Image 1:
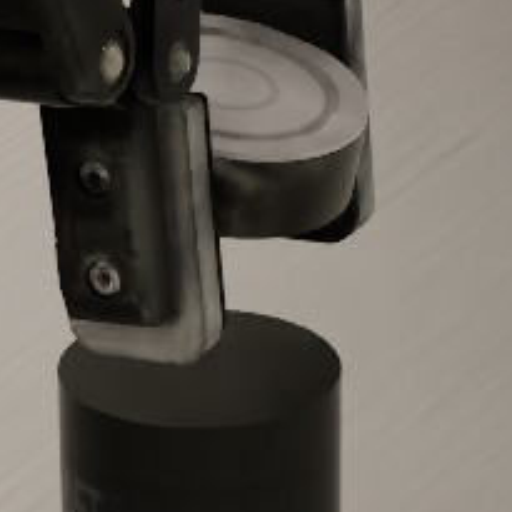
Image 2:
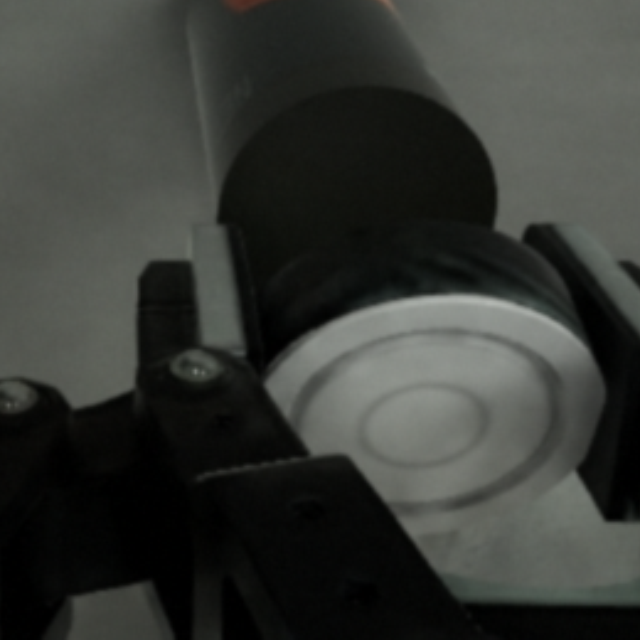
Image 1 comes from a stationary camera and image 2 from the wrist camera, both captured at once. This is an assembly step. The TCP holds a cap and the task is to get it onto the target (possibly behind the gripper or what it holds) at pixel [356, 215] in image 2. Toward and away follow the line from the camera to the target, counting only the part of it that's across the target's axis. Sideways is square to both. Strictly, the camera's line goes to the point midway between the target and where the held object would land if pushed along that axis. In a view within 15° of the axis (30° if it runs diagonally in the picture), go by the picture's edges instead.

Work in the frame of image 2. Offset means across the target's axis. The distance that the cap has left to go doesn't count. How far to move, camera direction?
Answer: 2 mm toward the camera.

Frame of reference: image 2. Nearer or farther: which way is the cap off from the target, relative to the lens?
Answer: Farther

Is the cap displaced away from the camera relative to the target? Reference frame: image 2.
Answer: Yes

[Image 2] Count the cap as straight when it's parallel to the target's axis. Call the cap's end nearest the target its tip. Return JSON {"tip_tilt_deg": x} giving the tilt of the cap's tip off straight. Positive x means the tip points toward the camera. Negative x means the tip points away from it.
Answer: {"tip_tilt_deg": 11}

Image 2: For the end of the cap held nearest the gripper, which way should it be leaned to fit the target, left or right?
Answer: right

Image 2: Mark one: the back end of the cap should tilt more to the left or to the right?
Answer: right
